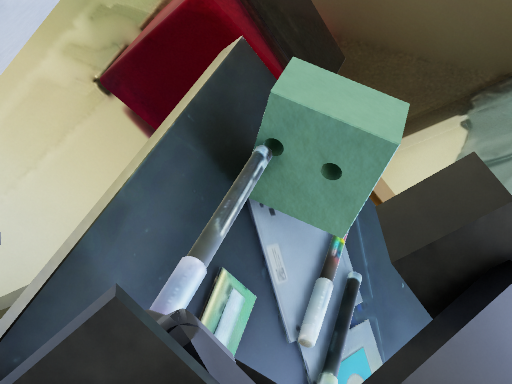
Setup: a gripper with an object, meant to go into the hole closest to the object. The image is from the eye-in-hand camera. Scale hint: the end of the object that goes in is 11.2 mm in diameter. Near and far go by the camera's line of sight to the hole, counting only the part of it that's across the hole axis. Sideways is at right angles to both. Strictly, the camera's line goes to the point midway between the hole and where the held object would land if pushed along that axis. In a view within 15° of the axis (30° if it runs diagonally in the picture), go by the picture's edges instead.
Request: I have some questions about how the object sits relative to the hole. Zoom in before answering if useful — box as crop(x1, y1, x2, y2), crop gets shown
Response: crop(220, 120, 320, 220)
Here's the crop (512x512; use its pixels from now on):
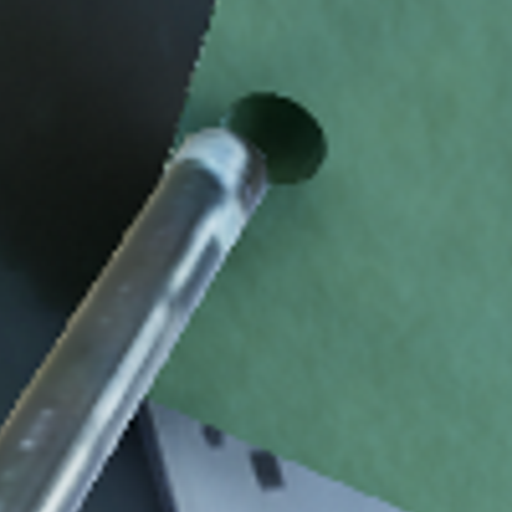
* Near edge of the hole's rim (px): (295, 101)
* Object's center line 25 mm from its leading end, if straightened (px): (149, 299)

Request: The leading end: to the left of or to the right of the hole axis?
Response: Left

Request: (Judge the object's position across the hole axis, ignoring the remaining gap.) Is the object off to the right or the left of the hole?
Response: It's off to the left.

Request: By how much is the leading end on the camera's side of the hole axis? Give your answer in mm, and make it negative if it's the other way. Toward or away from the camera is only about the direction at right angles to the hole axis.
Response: -4.5

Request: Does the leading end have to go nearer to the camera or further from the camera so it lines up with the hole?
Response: Nearer
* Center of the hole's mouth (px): (273, 139)
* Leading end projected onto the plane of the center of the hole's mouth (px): (233, 150)

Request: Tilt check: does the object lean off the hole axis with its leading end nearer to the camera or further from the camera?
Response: Further

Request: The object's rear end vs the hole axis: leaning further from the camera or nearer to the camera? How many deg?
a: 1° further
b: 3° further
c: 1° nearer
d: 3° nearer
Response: d
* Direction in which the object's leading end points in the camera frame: [0.34, -0.60, 0.73]
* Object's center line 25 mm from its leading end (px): (149, 289)
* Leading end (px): (225, 165)
